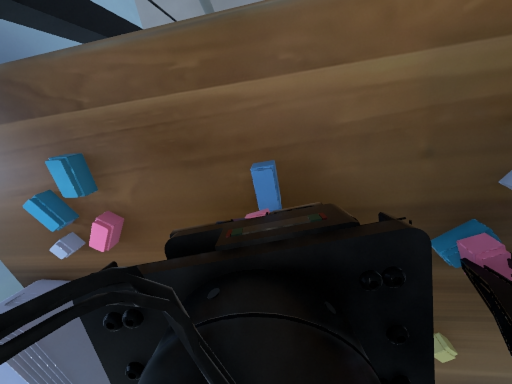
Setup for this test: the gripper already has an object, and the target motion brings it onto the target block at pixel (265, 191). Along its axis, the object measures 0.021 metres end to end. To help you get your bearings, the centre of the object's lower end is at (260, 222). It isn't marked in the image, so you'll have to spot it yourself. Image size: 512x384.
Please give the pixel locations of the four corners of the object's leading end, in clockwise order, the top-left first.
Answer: (246, 214), (268, 207), (275, 230), (253, 237)

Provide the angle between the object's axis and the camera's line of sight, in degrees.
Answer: 12 degrees

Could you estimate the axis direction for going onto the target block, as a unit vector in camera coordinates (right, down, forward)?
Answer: [0.12, -0.41, 0.90]

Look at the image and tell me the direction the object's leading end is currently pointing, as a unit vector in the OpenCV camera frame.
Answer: [0.06, -0.05, 1.00]

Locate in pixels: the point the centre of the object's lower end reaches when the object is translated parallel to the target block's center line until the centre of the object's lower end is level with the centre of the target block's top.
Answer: (261, 216)

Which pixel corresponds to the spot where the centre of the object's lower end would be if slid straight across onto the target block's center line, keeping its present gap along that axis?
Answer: (264, 196)

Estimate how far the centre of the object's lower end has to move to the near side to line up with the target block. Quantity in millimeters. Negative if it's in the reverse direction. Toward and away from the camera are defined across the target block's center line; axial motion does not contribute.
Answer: +25

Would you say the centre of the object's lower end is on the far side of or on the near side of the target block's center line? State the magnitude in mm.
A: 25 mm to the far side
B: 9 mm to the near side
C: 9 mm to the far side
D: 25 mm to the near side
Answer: A

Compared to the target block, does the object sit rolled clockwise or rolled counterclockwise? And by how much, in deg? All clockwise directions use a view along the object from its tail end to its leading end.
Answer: Counterclockwise, 8 degrees

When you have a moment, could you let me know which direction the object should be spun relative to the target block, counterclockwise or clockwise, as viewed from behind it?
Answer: Clockwise

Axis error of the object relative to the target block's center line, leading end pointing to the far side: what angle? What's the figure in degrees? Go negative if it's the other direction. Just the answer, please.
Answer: +22

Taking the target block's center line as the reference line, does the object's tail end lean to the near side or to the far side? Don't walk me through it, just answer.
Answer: Near side
